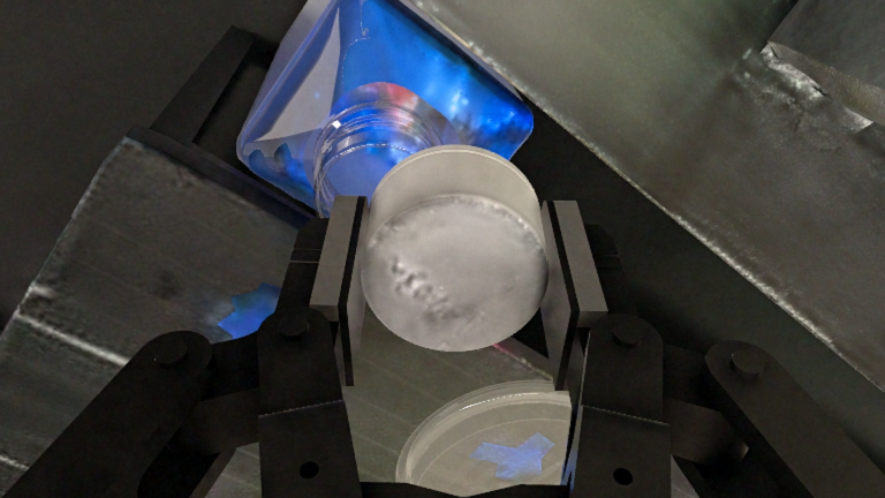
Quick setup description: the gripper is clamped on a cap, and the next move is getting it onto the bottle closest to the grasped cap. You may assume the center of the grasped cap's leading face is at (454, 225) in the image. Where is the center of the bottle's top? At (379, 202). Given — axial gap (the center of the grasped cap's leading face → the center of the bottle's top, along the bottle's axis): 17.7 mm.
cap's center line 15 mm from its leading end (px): (454, 259)
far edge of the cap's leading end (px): (461, 296)
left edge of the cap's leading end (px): (368, 232)
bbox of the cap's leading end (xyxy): [367, 144, 540, 295]
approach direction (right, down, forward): [-0.10, -0.51, 0.86]
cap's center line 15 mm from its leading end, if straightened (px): (461, 258)
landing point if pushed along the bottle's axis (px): (446, 192)
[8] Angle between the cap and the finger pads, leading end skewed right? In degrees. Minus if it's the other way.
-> 1
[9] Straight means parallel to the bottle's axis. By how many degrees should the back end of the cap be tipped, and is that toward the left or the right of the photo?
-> 6°, toward the right.
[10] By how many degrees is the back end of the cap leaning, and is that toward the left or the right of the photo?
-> 6°, toward the left.
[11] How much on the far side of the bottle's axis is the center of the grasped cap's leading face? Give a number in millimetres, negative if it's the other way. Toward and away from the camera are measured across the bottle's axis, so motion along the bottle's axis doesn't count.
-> 0
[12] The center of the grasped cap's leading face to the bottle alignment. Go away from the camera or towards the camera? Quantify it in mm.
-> 0 mm
